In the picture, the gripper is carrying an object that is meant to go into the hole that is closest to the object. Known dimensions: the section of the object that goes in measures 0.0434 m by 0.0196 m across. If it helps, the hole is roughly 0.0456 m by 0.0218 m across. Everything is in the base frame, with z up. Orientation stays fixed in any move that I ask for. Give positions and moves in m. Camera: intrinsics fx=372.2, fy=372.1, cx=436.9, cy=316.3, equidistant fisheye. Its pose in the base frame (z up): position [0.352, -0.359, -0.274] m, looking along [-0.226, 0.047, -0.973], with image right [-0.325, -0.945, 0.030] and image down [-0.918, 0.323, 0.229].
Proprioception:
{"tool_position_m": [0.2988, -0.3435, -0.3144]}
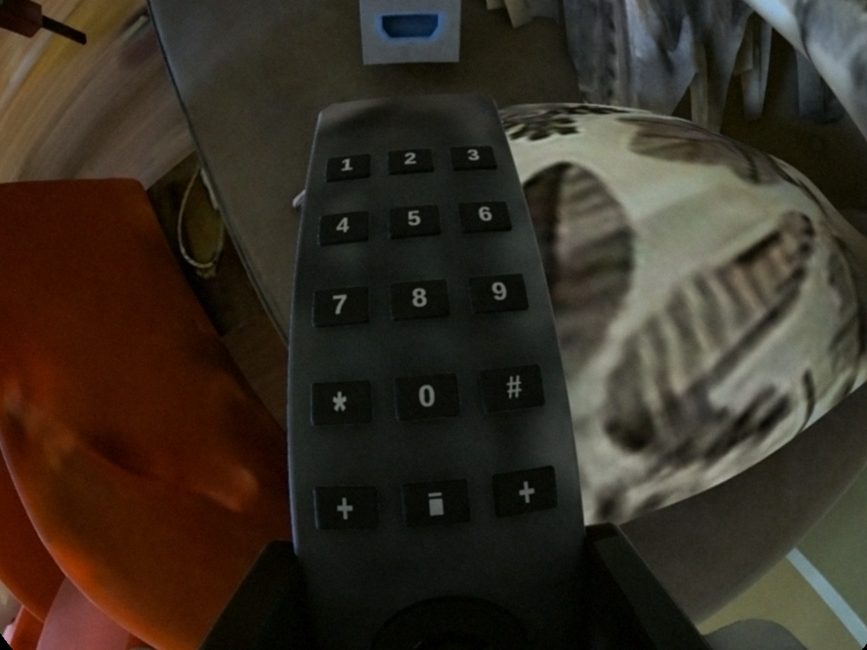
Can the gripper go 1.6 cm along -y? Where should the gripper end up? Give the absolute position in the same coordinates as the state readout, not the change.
[0.2988, -0.3595, -0.3144]
